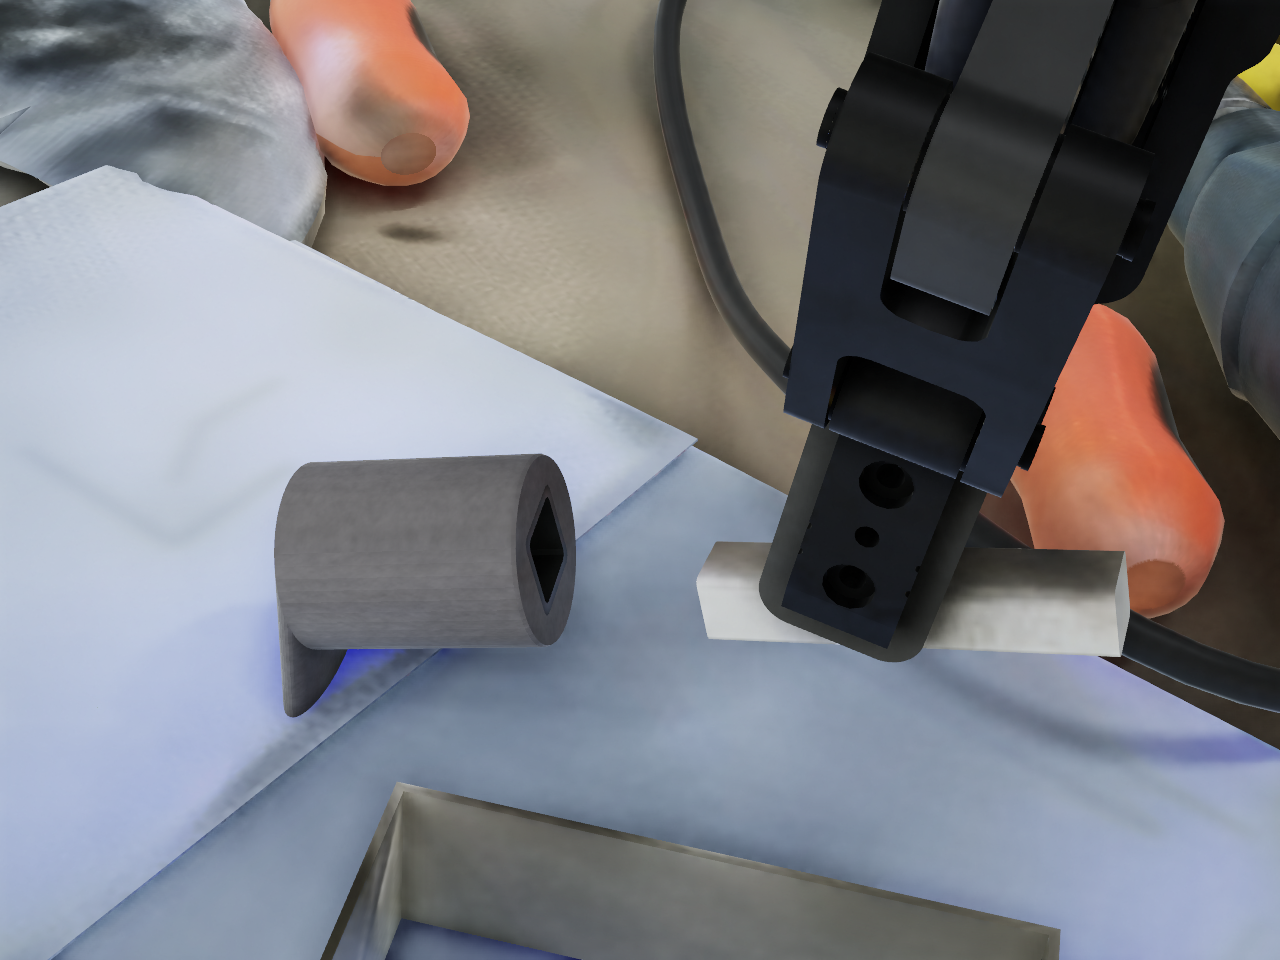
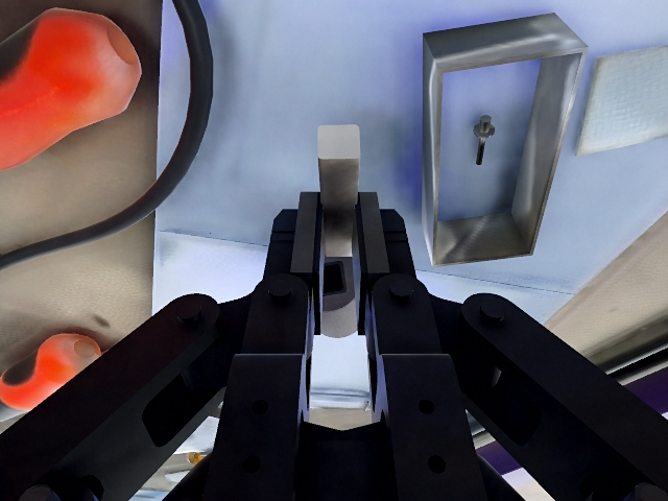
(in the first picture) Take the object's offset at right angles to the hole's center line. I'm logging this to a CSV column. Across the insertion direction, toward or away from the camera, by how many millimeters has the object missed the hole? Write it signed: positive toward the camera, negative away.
5.1
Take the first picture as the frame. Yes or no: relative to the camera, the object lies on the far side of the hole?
No
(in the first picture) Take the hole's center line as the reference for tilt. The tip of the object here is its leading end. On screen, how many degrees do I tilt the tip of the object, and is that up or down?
2.7°, down
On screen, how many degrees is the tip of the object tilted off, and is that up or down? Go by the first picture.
2.7°, up
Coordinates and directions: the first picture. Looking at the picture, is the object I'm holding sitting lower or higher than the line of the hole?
lower
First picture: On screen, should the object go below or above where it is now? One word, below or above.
above
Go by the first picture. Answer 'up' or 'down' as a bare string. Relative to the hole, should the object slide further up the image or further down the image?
up
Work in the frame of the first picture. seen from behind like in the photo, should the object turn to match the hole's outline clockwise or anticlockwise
anticlockwise
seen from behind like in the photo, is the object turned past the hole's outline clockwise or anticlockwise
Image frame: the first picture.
clockwise
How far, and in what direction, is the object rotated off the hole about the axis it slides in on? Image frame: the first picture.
6.2 degrees clockwise
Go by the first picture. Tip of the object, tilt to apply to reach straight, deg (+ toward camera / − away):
6.2°
